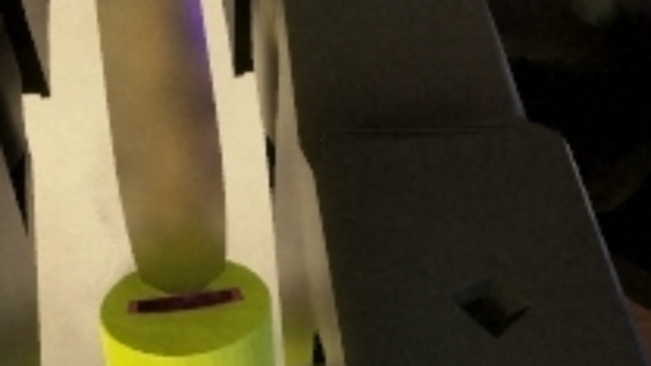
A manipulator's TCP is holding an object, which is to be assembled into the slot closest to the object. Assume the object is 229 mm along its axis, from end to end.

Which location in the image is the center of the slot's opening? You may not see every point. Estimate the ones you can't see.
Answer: (185, 302)
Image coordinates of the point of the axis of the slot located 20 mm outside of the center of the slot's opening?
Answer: (175, 214)
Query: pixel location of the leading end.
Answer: (184, 289)
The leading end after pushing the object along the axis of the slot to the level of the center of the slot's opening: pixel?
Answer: (186, 307)
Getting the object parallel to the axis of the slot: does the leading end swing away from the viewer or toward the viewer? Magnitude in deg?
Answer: Toward, 25.3°
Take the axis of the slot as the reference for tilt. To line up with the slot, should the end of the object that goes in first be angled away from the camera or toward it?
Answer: toward
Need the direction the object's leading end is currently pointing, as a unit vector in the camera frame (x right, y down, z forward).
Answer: [0.04, 0.60, 0.80]
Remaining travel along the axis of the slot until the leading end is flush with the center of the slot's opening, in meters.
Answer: 0.0043 m
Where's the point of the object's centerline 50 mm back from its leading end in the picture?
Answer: (162, 119)
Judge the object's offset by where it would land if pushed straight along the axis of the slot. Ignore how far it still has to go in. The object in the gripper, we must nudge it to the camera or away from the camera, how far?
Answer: Away from the camera, 1.7 mm.
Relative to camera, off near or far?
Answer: Near
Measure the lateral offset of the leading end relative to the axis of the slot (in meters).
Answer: 0.0017 m
